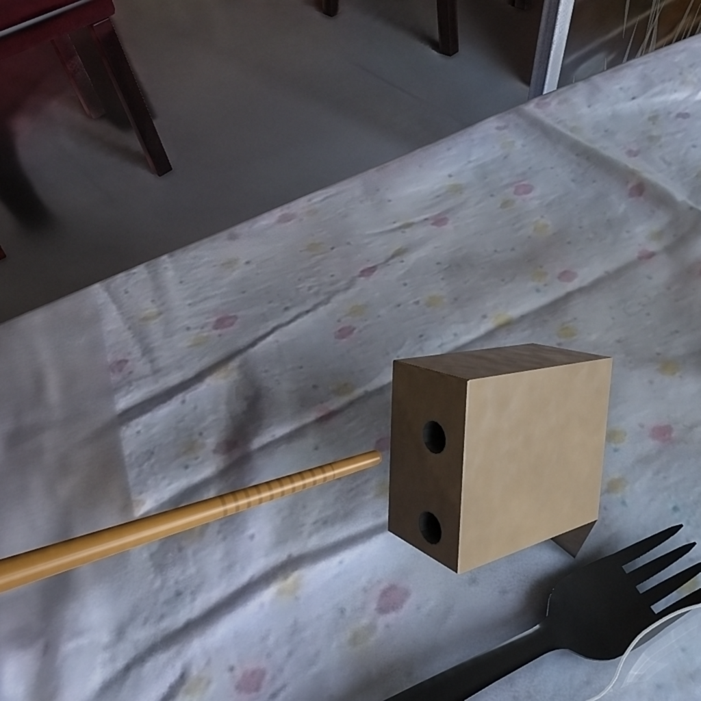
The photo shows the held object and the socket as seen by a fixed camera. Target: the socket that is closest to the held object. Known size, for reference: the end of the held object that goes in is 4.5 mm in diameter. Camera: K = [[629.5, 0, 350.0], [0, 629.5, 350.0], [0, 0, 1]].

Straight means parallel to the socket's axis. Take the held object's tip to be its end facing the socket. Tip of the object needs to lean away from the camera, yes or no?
Yes

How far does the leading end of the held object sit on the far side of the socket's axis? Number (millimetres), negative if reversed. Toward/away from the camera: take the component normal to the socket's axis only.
4.9

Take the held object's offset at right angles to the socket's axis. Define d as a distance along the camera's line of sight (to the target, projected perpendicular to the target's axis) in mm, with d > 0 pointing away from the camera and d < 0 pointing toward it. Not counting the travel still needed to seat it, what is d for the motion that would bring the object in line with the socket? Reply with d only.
-4.9

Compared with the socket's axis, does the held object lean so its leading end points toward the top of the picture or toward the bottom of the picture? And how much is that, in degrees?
up, 4°
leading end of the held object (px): [380, 455]
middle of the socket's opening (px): [434, 437]
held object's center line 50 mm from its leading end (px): [183, 518]
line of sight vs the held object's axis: 61°
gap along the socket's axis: 14.3 mm
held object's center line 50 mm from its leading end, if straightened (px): [187, 499]
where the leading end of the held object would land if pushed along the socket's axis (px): [423, 445]
